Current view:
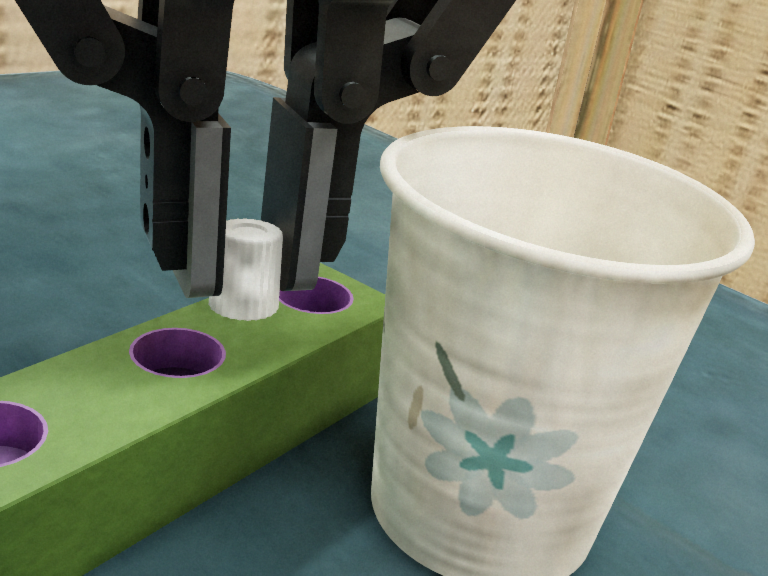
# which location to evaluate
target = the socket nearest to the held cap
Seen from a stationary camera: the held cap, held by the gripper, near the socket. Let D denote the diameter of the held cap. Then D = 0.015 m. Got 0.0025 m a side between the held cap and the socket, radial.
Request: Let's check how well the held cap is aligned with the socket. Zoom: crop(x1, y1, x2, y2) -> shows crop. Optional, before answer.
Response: crop(50, 130, 420, 500)
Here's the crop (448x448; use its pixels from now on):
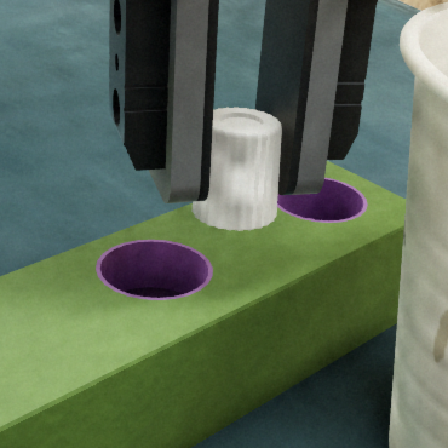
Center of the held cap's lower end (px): (234,213)
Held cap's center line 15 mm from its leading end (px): (240,135)
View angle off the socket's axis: 58.2 deg
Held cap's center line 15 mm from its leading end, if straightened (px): (241,138)

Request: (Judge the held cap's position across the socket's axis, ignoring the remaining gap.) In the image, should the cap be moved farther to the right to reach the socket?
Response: No

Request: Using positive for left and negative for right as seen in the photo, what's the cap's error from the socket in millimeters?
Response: -13.5 mm

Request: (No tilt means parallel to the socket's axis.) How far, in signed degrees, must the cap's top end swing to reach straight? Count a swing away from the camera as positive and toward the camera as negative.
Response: -4.0°

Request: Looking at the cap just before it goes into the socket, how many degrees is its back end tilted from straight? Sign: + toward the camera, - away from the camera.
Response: -4.0°
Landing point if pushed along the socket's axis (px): (225,294)
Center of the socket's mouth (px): (155,268)

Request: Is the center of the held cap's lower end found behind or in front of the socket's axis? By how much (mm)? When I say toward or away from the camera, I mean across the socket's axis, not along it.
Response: In front, 7.6 mm

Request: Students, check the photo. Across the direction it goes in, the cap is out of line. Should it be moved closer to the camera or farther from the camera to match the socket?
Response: Farther

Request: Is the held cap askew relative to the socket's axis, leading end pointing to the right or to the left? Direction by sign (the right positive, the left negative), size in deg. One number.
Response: +1.0
